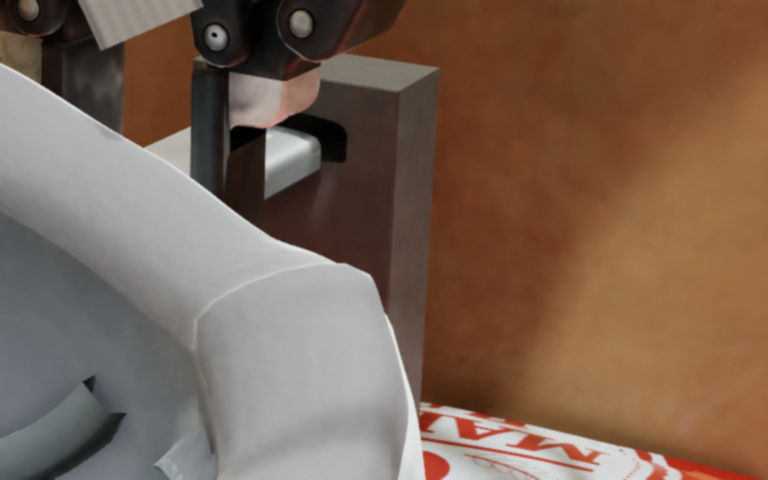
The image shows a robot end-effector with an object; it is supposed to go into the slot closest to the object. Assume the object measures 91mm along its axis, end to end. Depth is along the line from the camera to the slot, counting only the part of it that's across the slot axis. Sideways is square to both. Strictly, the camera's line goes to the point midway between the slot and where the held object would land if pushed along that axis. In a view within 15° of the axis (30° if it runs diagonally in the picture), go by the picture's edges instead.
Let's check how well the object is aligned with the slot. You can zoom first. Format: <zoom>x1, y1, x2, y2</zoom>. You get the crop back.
<zoom>200, 0, 450, 250</zoom>
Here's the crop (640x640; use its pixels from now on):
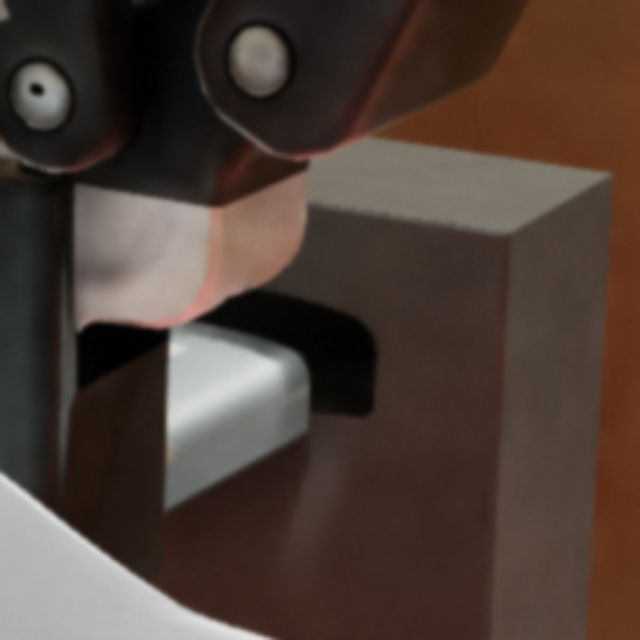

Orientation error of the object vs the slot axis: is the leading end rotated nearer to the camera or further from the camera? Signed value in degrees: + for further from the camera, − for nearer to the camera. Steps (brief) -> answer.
If it were straight, the object would be seen about 31° from end-on
It's seen about 31° from end-on
Its back end leans 31 - 31 = 0°
Answer: 0

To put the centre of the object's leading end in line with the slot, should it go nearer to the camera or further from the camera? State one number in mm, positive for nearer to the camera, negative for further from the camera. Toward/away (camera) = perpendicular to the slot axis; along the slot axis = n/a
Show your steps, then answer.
Leading end at [157, 366], slot at [213, 340]
Gap along the axis ≈ 1.7 mm
Pushed straight in, it lands at [166, 361]
Its miss has a component of 51.8 px further from the camera
Scale that way ≈ 9.61 px/mm
Offset = 51.8 / 9.61 = 5.4 mm
Answer: 5.4
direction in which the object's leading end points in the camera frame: [0.40, -0.28, 0.87]
